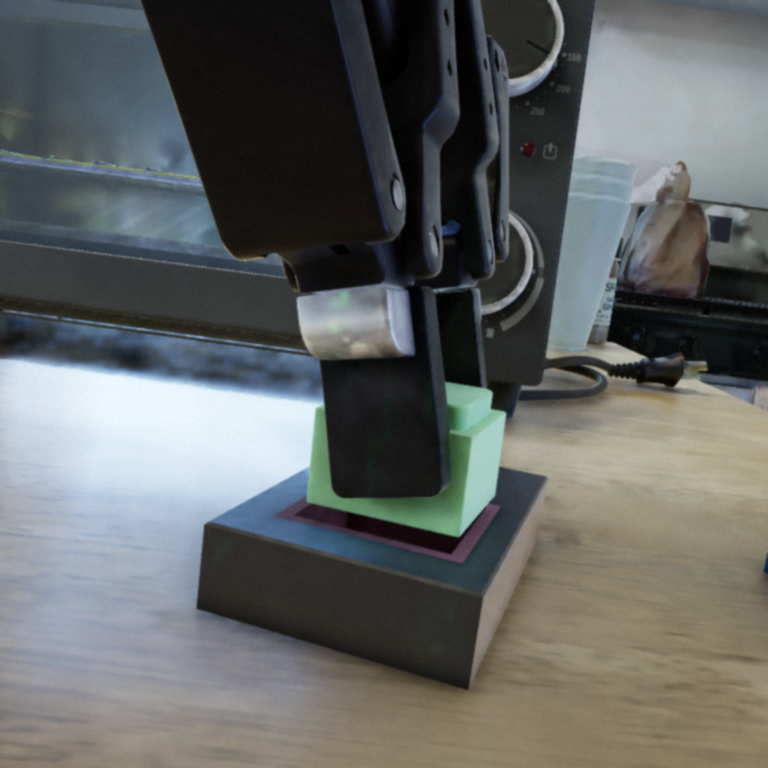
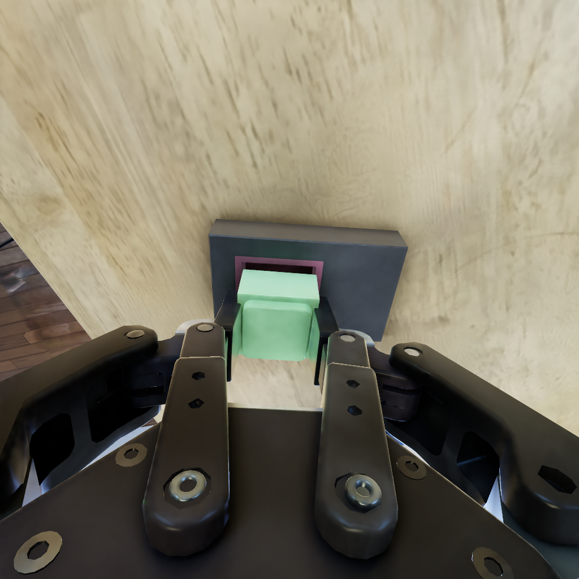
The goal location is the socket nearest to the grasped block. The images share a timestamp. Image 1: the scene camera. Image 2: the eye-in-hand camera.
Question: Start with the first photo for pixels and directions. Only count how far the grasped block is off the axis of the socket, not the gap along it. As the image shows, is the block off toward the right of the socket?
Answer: Yes
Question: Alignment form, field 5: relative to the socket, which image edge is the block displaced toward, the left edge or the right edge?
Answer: Right edge
